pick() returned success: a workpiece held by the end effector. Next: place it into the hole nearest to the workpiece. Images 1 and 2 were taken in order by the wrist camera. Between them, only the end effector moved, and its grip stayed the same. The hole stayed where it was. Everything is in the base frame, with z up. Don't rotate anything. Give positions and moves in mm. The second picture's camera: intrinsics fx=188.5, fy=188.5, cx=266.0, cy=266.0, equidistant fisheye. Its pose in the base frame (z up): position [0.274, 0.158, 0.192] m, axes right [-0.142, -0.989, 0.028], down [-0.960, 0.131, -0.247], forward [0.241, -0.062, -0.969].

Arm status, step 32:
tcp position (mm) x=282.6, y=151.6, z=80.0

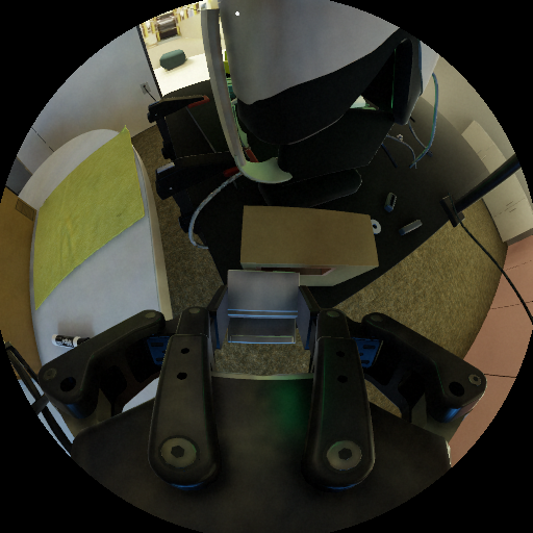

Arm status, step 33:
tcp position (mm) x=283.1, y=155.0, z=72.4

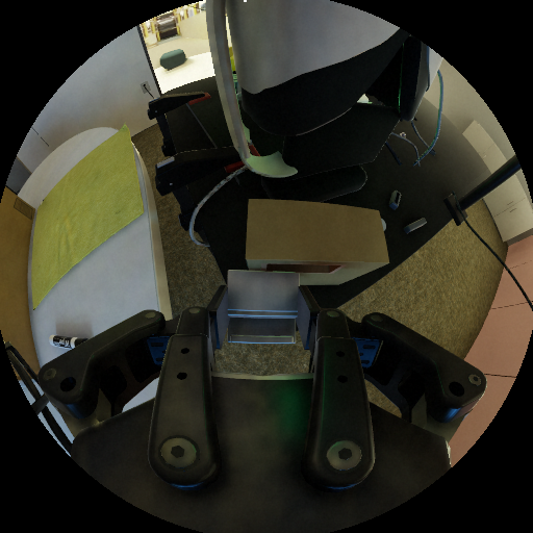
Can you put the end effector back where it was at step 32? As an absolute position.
x=282.6, y=151.6, z=80.0
